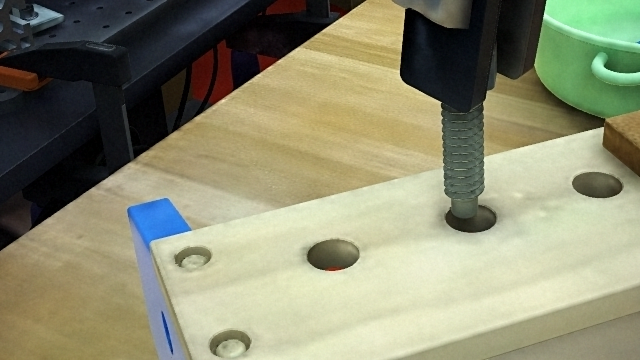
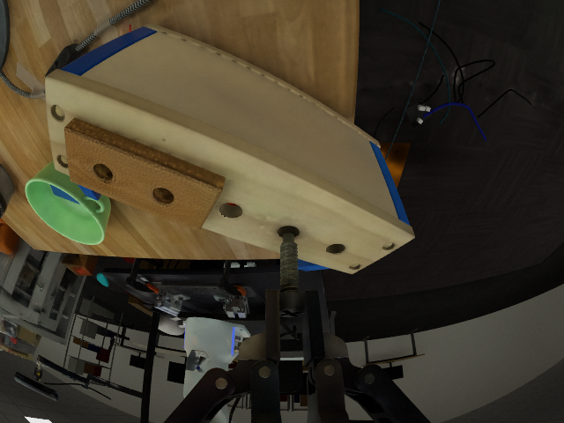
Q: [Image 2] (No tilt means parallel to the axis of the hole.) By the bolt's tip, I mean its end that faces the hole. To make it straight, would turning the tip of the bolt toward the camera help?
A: No

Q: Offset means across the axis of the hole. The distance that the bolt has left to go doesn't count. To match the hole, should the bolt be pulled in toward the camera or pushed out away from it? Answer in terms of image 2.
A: Pulled in
